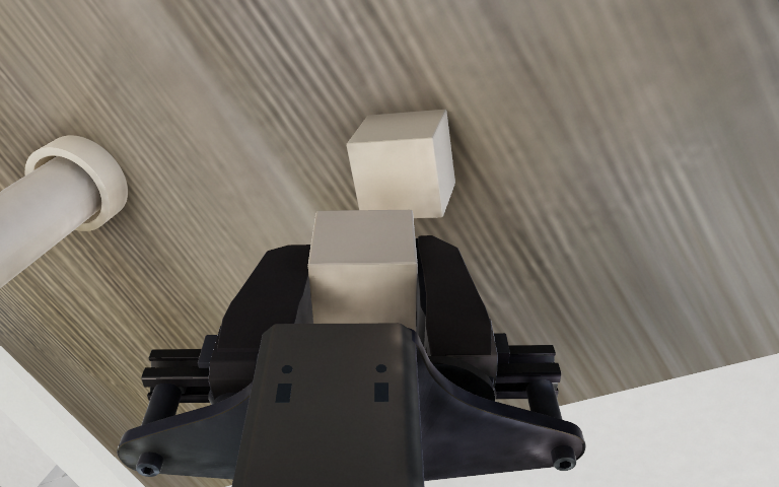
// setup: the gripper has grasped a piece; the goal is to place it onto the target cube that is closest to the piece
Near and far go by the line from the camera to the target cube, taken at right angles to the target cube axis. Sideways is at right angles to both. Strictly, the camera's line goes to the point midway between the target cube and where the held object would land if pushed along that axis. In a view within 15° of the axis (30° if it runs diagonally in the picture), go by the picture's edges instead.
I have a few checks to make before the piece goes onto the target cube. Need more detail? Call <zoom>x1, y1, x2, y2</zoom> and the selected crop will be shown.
<zoom>210, 90, 500, 380</zoom>
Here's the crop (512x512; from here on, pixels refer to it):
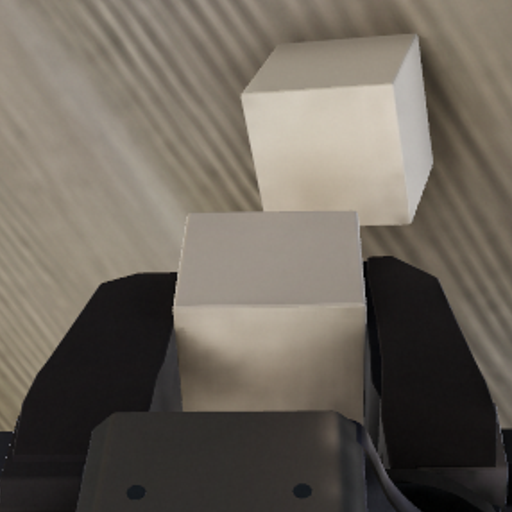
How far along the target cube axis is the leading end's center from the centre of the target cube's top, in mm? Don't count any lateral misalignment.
30.9 mm
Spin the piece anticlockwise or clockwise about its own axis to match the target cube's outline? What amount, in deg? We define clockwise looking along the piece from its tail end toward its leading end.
anticlockwise, 9°
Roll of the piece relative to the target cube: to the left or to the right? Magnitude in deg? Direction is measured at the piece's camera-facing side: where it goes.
right, 9°
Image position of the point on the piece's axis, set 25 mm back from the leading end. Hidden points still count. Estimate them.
(273, 371)
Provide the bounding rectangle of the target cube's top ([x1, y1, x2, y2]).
[237, 84, 412, 230]
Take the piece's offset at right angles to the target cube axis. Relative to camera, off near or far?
Far
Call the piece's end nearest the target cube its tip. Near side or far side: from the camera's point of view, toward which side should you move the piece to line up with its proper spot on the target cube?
Near side
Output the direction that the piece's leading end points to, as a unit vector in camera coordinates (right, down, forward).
[-0.02, -0.56, 0.83]
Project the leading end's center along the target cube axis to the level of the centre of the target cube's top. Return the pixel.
(317, 200)
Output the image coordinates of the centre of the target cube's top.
(326, 161)
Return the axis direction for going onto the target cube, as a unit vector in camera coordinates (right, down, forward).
[0.25, -0.52, 0.82]
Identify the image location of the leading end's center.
(274, 282)
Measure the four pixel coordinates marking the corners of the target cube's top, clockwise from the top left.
(237, 92), (393, 84), (412, 228), (265, 230)
